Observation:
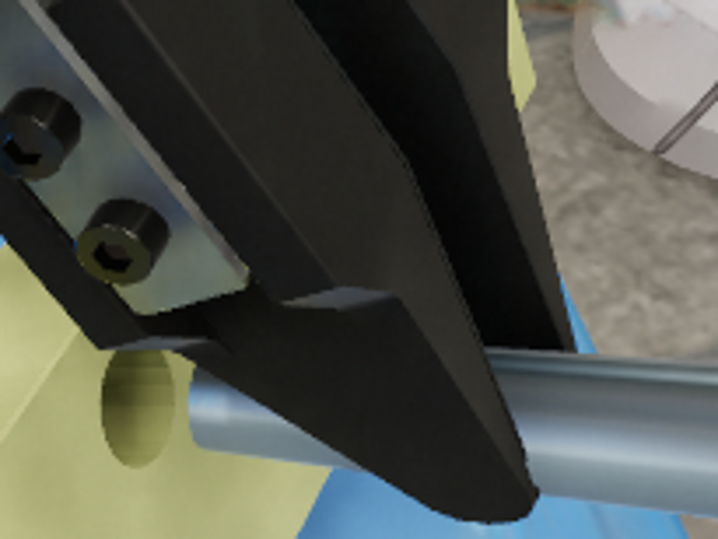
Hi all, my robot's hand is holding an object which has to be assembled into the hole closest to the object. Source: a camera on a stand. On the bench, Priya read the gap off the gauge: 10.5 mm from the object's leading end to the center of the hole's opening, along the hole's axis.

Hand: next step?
Swing the object's rear end 7° up in the image and 6° toward the camera, pivoting on its leading end. Shift the object 1 mm down in the image and 4 mm away from the camera. Then guide it straight in.
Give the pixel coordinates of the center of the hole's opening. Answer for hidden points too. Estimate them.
[138, 403]
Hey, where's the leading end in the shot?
[216, 391]
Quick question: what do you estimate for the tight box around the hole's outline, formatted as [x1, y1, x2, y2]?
[100, 337, 174, 467]
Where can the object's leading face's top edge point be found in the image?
[224, 330]
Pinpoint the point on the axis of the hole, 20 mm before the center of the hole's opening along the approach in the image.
[340, 401]
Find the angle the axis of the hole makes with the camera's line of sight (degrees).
59
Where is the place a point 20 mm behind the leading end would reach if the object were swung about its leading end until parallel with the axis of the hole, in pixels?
[453, 387]
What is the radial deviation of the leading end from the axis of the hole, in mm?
4
